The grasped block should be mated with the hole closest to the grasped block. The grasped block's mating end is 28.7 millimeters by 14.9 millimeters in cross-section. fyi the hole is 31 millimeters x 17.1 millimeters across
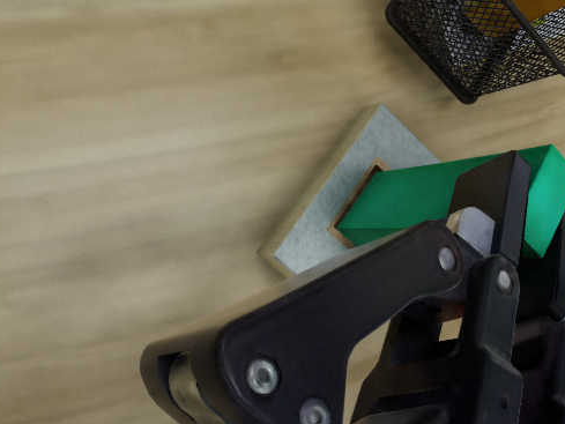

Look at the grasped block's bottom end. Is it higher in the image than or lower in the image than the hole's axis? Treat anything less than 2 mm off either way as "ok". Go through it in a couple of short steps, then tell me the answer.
Leading end at (369, 211), hole at (370, 208)
Gap along the axis ≈ 0.9 mm
Pushed straight in, it lands at (368, 211)
Its miss has a component of 3.5 px down in the image
Scale that way ≈ 2.57 px/mm
Offset = 3.5 / 2.57 = 1.4 mm
=> ok
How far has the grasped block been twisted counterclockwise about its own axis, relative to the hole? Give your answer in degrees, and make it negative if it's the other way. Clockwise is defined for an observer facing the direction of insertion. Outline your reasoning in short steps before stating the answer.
Across its leading end, its midline runs from (349, 240) to (388, 183)
Matched to the hole, that would run from (350, 241) to (388, 183)
So it's rolled about 2° clockwise
=> -2
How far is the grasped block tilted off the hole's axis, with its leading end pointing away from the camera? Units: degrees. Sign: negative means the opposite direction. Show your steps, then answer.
If it were straight, the grasped block would be seen about 32° from end-on
It's seen about 32° from end-on
Its back end leans 32 - 32 = 0°
=> 0
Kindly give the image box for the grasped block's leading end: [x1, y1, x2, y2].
[335, 171, 401, 252]
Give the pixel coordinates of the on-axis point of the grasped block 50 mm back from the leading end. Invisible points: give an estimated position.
(454, 207)
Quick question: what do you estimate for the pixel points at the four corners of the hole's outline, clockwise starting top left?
(376, 163), (404, 190), (364, 253), (333, 226)
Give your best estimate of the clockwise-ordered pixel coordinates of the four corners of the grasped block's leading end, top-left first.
(376, 171), (401, 195), (362, 252), (335, 228)
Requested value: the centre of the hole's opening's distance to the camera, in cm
23.5 cm
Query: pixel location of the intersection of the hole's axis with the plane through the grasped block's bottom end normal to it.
(371, 208)
